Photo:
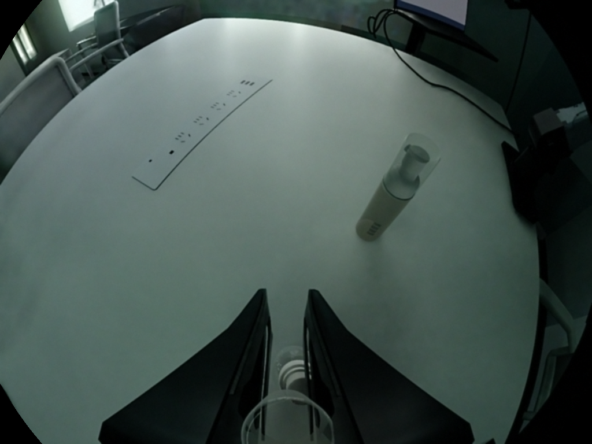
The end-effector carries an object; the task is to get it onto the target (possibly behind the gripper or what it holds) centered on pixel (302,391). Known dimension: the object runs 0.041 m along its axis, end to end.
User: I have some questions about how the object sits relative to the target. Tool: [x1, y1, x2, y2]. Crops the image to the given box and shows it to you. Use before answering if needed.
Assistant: [220, 314, 350, 444]
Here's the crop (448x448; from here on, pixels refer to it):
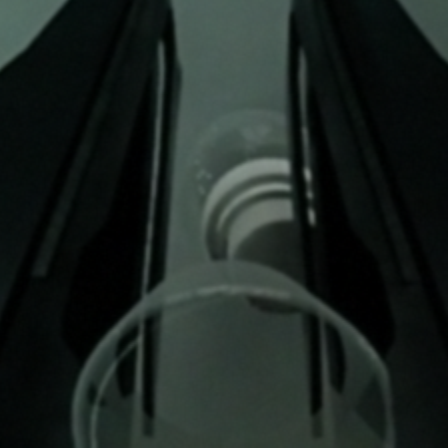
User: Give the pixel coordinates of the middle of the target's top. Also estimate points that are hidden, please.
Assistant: (285, 268)
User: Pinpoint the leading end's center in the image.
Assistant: (229, 351)
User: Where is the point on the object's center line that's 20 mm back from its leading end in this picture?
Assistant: (231, 380)
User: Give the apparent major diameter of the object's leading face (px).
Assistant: 206
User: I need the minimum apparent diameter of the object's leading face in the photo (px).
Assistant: 179
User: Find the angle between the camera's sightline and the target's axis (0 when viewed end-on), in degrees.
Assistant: 15
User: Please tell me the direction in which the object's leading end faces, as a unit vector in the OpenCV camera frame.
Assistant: [-0.05, 0.63, 0.78]
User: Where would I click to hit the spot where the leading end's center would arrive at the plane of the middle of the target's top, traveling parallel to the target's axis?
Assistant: (228, 334)
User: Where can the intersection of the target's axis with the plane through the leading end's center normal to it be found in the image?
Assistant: (289, 281)
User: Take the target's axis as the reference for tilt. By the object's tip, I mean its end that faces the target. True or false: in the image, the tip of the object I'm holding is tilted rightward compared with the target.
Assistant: False
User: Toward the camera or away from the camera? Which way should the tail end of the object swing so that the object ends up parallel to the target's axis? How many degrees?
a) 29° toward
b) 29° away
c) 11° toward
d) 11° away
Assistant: d
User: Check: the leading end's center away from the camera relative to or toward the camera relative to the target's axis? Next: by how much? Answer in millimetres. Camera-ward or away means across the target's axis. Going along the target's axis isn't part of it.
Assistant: 8 mm away
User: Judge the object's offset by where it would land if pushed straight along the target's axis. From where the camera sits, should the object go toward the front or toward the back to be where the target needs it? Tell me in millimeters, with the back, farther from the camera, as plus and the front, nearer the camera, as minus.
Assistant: -8 mm
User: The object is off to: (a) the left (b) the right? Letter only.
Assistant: a
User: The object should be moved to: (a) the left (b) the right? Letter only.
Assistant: b
